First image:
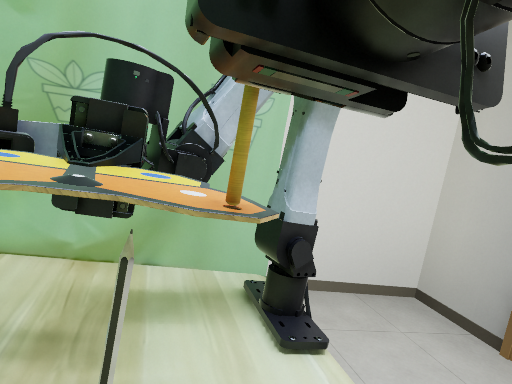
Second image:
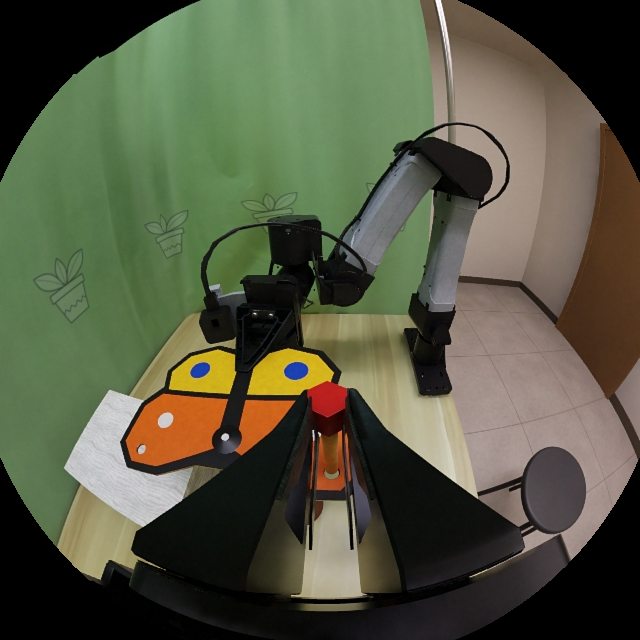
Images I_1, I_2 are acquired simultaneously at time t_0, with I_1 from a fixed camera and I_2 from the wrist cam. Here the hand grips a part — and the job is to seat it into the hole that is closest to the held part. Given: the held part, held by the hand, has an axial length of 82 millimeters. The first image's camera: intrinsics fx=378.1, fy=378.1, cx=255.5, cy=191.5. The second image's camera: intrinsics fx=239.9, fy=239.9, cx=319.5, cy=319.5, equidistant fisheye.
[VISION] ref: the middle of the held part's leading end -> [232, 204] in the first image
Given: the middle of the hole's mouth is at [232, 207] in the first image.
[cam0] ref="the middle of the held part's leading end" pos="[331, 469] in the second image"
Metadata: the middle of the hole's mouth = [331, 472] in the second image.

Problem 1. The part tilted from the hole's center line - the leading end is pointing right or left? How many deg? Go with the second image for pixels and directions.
Right, 1°
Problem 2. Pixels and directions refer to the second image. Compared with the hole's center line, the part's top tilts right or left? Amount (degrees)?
Left, 1°
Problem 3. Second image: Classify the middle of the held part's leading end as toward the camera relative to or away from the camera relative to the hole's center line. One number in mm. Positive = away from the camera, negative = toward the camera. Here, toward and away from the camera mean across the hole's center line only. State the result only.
+1.7
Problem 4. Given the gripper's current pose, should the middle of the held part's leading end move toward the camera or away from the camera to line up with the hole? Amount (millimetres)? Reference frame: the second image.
Toward, 1.7 mm
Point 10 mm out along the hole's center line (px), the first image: [235, 189]
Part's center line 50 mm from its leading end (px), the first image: [248, 110]
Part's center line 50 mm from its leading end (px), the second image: [329, 436]
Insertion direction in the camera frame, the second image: [0.05, 0.81, 0.58]
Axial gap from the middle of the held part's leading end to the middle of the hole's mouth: 1.3 mm
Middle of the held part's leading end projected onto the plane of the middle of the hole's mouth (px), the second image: [331, 470]
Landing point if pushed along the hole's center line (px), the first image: [231, 206]
